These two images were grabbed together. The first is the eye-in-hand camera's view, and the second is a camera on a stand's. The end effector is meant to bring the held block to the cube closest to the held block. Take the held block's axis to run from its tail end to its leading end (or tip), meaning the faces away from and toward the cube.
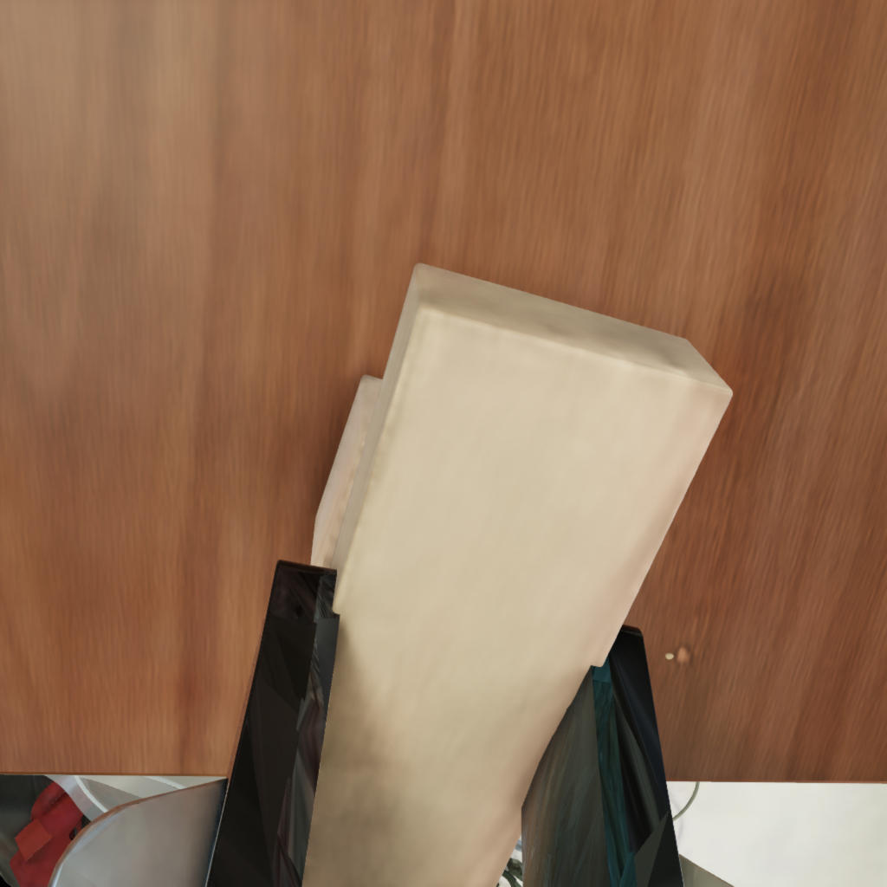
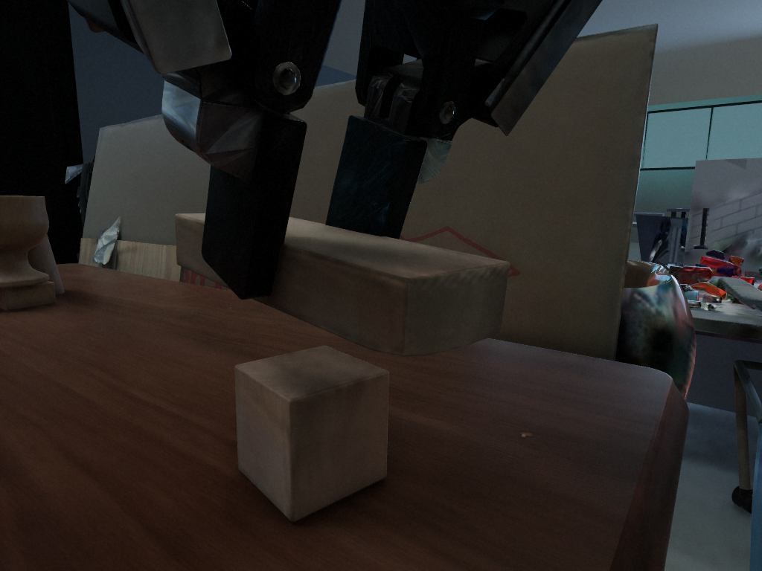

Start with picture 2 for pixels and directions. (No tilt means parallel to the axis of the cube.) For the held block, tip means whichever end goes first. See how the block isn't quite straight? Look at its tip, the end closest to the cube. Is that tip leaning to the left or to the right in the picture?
Left
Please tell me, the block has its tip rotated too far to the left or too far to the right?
Too far to the left.
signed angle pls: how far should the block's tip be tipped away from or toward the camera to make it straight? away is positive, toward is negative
-5°
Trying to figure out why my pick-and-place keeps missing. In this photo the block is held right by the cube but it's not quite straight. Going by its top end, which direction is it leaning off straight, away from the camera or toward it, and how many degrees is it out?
Toward the camera, 5°
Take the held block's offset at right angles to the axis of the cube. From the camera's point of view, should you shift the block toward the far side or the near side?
The far side
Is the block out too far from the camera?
No
